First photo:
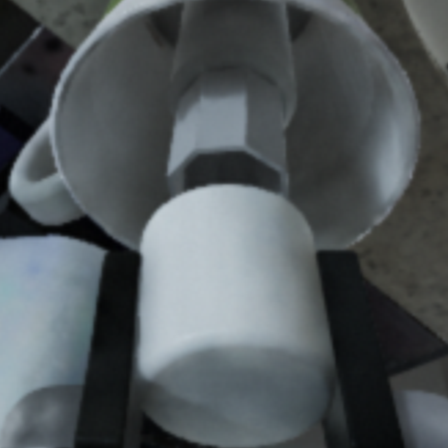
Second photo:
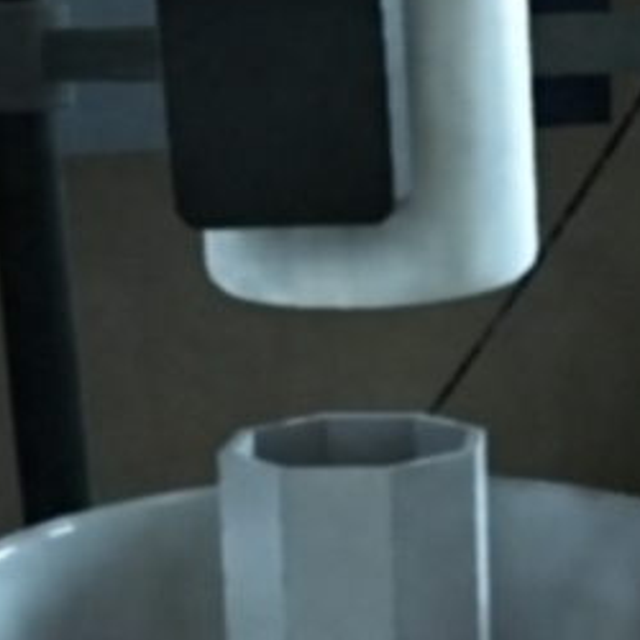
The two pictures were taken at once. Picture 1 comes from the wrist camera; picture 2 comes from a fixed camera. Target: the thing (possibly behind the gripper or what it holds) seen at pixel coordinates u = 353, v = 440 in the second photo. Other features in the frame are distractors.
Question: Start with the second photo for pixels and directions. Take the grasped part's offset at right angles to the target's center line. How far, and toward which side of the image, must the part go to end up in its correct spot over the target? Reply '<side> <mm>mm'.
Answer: left 3mm
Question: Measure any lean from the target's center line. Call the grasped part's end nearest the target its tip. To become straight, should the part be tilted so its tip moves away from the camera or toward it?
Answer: It should be tilted so its tip moves toward the camera.
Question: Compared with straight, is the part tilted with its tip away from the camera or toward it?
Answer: It's tilted with its tip away from the camera.
